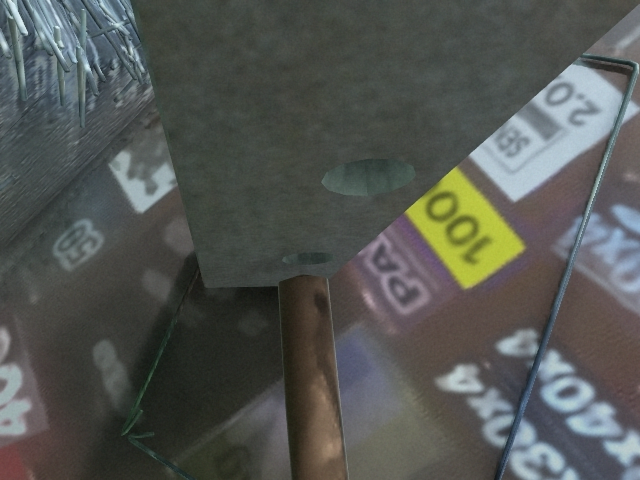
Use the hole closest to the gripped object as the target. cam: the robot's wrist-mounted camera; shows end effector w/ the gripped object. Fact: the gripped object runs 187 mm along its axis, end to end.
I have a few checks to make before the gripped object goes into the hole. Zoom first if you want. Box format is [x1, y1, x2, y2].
[150, 180, 440, 470]
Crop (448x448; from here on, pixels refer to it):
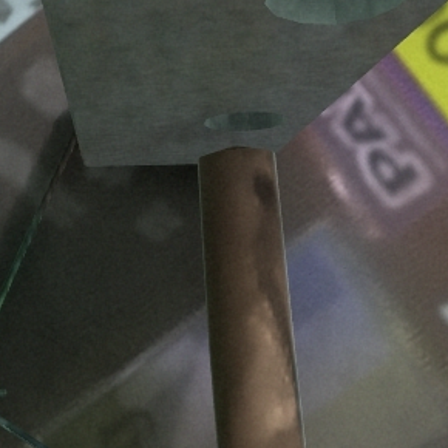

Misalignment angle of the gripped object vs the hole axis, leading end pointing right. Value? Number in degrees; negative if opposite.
-1

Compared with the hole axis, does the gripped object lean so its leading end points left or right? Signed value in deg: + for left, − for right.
1

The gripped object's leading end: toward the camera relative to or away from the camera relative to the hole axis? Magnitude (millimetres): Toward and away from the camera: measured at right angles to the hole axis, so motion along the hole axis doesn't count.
toward, 2 mm

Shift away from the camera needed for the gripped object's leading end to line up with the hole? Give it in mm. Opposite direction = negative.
2
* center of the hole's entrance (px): [245, 121]
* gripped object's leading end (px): [237, 145]
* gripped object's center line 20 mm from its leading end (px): [243, 258]
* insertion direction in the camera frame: [-0.06, -0.96, 0.27]
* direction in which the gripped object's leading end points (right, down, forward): [-0.07, -0.96, 0.27]
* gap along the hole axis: 5 mm
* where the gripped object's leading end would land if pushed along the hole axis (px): [236, 119]
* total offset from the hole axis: 3 mm
